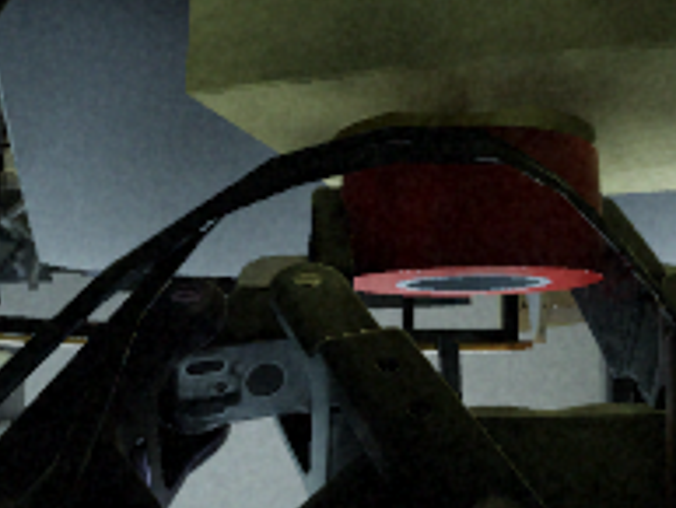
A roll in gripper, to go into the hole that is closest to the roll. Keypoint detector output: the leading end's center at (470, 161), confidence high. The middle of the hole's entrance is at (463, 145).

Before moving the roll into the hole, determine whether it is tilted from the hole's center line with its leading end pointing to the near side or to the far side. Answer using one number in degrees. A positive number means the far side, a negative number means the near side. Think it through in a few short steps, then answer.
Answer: If it were straight, the roll would be seen about 76° from end-on
It's seen about 76° from end-on
Its back end leans 76 - 76 = 0°
Final answer: 0
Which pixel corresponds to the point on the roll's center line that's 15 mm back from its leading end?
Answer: (472, 236)
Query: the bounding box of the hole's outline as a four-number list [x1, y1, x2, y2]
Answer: [329, 103, 596, 175]
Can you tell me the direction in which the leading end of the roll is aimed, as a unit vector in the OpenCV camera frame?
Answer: [0.01, -0.98, 0.21]
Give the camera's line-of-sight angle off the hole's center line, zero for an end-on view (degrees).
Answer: 75
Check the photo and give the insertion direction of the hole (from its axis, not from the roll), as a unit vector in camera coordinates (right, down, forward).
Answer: [0.01, -0.98, 0.21]
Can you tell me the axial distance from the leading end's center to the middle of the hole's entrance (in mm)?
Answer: 2.7
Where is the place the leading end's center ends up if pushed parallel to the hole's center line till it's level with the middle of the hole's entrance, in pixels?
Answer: (469, 148)
